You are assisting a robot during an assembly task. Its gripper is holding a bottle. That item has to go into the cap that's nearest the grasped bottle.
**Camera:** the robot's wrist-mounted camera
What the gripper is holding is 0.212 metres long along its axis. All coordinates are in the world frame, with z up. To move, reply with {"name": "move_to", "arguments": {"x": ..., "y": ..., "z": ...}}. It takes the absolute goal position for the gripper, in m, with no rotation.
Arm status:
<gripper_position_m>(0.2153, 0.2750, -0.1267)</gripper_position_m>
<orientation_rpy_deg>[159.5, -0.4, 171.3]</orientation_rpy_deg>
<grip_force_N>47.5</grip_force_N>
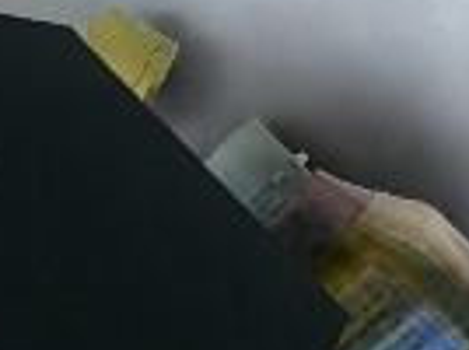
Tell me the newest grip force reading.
47.5 N
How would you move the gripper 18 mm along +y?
{"name": "move_to", "arguments": {"x": 0.2153, "y": 0.2930, "z": -0.1267}}
